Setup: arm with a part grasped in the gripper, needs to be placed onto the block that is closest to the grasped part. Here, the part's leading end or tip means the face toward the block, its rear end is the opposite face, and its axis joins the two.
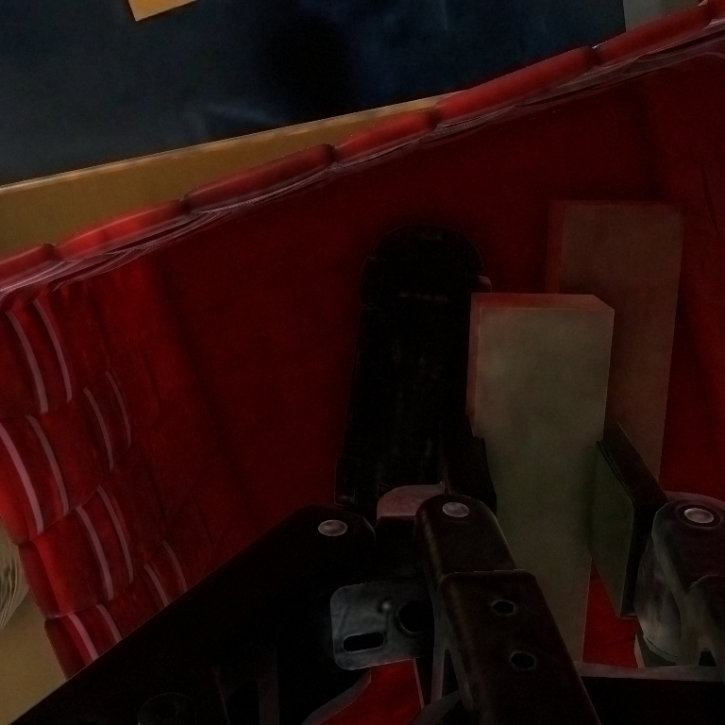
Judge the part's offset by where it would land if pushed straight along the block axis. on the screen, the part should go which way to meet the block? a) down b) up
b
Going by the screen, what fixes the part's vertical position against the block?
Bring it higher
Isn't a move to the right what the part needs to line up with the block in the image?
Yes
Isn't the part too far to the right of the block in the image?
No
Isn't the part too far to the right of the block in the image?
No
